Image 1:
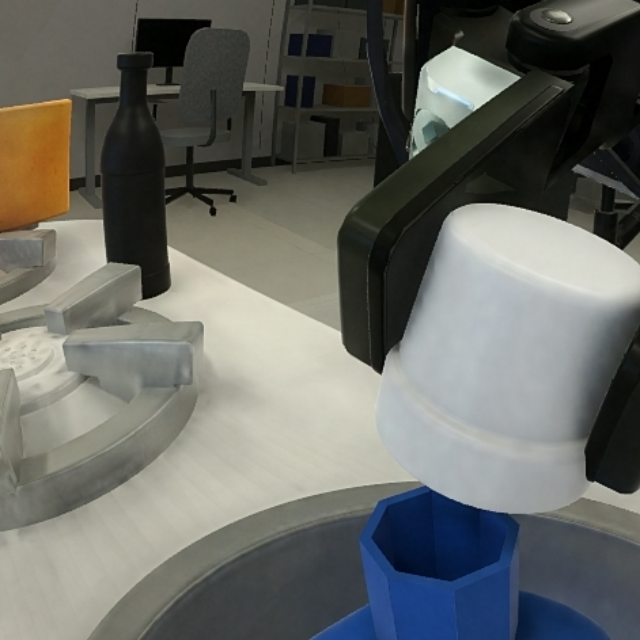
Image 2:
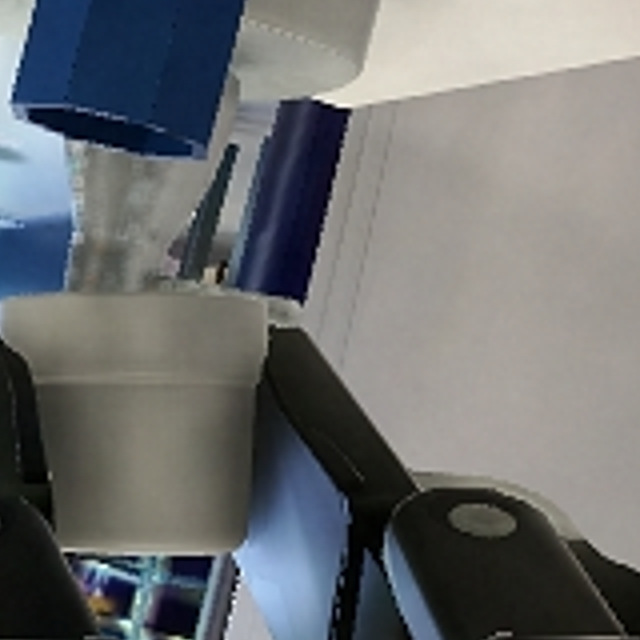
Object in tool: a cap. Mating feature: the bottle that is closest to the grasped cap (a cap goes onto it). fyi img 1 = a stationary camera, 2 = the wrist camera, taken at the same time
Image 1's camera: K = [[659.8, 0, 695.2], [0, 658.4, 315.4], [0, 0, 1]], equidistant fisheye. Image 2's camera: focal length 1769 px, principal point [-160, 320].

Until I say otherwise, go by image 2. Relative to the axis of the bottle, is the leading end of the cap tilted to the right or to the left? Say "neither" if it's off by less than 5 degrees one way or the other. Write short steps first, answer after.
Leading end at [129, 302]
20 mm back along its center line: [129, 516]
If it were straight, that would be at [78, 509]
The difference has a component of 50.2 px to the right
At about 10.86 px/mm, that's 50.2 / 10.86 = 4.6 mm
Its tail end leans asin(4.6 / 20) = 13° that way, so its leading end points to the left
Answer: left

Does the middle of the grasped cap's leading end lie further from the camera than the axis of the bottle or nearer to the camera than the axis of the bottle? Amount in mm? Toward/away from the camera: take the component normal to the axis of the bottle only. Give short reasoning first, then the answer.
Image 2: leading end at [129, 302], bottle at [108, 133]
Image 1: leading end at [487, 434], bottle at [440, 532]
Let g be the gap along the axis, d the offset away from image 2's camera, and s the offset to the right in image 2
s ≈ 5.6 mm
In image 2 it looks 14.9 mm out along the axis: 0.98 g + 0.18 d = 14.9
In image 1 it looks 10.6 mm out along the axis: 0.76 g - 0.62 d - 0.21 s = 10.6
Solving: g = 15.3 mm, d = -0.3 mm
Answer: nearer, 0.3 mm

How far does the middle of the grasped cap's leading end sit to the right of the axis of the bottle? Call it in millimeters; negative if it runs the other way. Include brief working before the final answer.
Leading end at [129, 302], bottle at [108, 133]
Gap along the axis ≈ 15.2 mm
Pushed straight on, it lands at [167, 146]
Its miss has a component of 60.0 px to the right
Scale that way ≈ 10.67 px/mm
Offset = 60.0 / 10.67 = 5.6 mm
Answer: +5.6

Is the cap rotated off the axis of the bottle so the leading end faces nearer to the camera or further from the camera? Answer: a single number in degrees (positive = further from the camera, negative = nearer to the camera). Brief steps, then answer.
If it were straight, the cap would be seen about 85° from end-on
It's seen about 85° from end-on
Its tail end leans 85 - 85 = 0°
Answer: 0
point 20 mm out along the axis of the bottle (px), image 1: [438, 388]
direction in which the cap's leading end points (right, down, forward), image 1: [-0.40, 0.86, 0.31]
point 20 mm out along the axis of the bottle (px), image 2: [58, 338]
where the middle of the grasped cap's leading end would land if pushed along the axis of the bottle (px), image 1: [485, 539]
